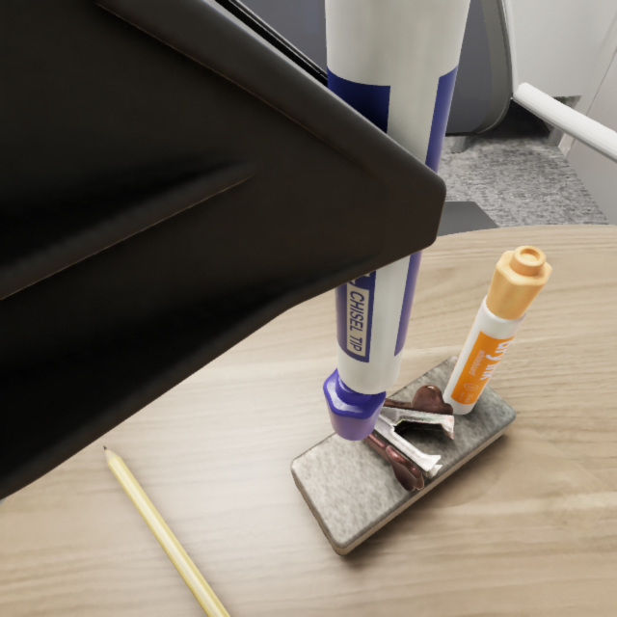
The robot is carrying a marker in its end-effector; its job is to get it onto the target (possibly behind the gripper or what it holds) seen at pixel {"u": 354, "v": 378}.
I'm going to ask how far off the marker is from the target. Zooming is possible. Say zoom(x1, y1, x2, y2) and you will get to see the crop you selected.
zoom(290, 260, 440, 410)
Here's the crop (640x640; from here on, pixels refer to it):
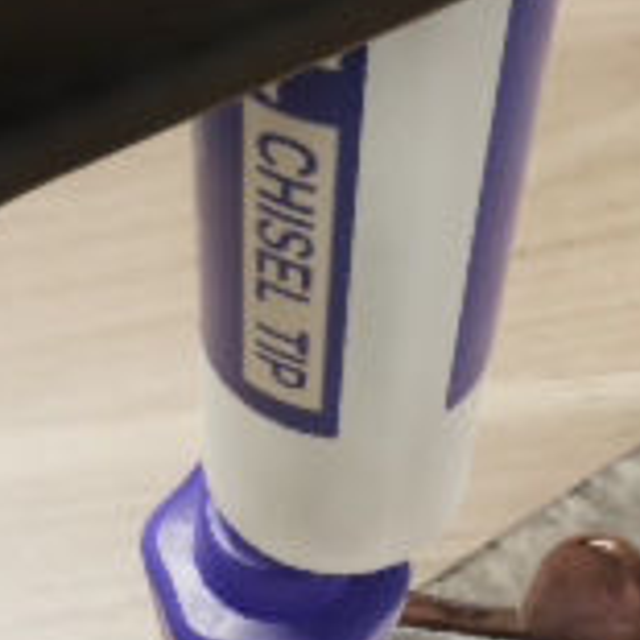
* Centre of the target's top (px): [276, 508]
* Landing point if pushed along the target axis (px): [330, 492]
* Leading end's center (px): [333, 458]

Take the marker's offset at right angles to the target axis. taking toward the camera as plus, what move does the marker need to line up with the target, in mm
+1.6 mm

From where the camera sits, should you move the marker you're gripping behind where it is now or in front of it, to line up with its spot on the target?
In front

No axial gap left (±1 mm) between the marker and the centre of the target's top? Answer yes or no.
No
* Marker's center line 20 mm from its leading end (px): [347, 277]

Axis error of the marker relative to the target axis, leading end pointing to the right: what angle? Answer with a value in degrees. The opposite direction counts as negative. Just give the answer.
0

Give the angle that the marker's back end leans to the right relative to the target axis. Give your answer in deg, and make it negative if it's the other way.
0

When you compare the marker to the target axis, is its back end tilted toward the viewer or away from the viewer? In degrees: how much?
1° away
